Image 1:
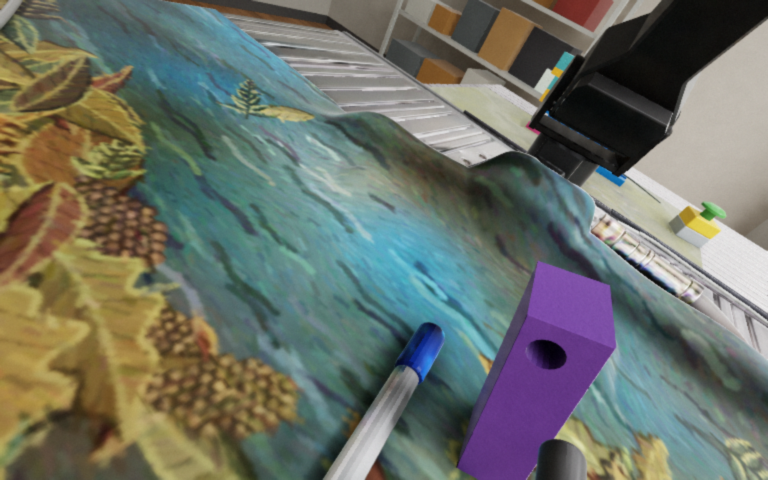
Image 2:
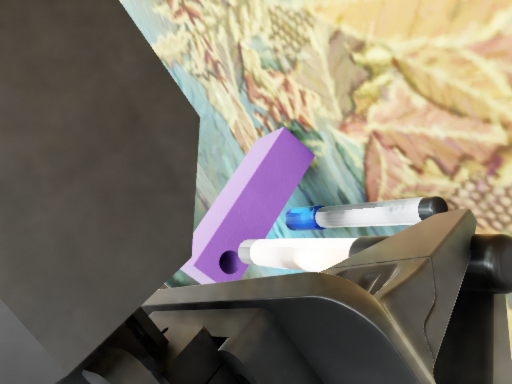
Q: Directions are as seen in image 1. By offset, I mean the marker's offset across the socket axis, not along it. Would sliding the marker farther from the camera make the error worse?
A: Yes
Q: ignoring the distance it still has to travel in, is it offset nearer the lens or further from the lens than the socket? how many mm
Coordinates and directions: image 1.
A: further from the lens, 4.0 mm
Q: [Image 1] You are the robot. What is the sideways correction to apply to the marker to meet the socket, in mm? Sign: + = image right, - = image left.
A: -6.8 mm
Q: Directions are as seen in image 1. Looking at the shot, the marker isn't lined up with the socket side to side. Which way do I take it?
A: Left
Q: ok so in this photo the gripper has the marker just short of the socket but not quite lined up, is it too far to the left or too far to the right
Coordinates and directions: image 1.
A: too far to the right
